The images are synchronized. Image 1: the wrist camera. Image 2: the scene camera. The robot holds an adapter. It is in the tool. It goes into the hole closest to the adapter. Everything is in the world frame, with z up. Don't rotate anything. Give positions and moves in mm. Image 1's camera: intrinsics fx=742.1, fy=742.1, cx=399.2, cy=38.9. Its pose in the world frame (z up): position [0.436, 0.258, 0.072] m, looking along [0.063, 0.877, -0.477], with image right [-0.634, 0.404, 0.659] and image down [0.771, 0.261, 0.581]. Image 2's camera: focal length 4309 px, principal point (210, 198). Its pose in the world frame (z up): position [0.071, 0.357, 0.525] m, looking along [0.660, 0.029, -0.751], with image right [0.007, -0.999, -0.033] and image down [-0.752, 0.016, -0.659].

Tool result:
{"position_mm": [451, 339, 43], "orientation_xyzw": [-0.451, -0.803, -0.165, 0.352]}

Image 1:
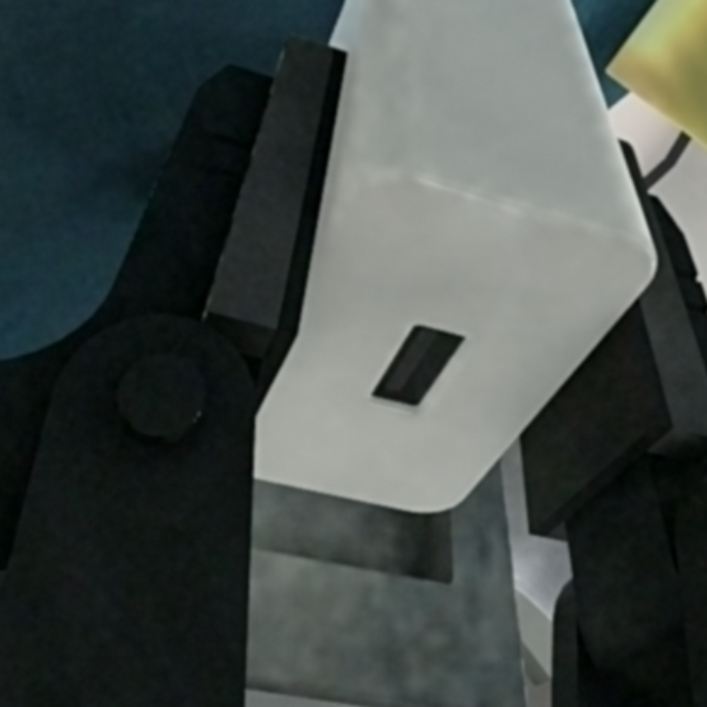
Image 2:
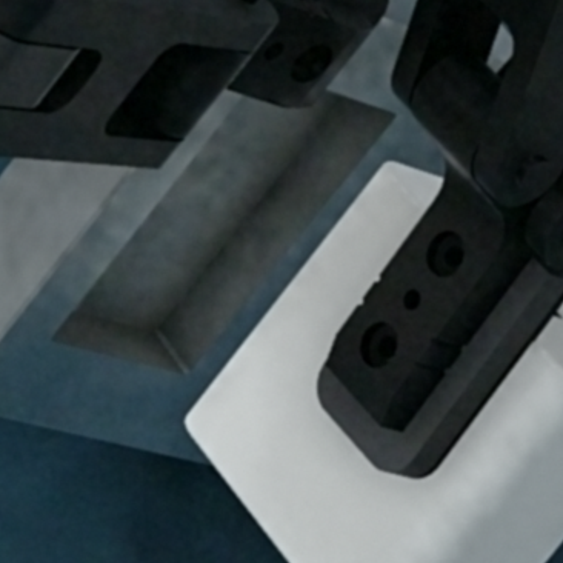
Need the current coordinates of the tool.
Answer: [451, 339, 43]
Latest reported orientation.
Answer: [-0.451, -0.803, -0.165, 0.352]
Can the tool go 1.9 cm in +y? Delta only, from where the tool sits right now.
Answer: [0, 19, 0]
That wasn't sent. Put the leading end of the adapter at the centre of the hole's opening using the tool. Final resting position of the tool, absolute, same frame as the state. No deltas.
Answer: [464, 355, 45]
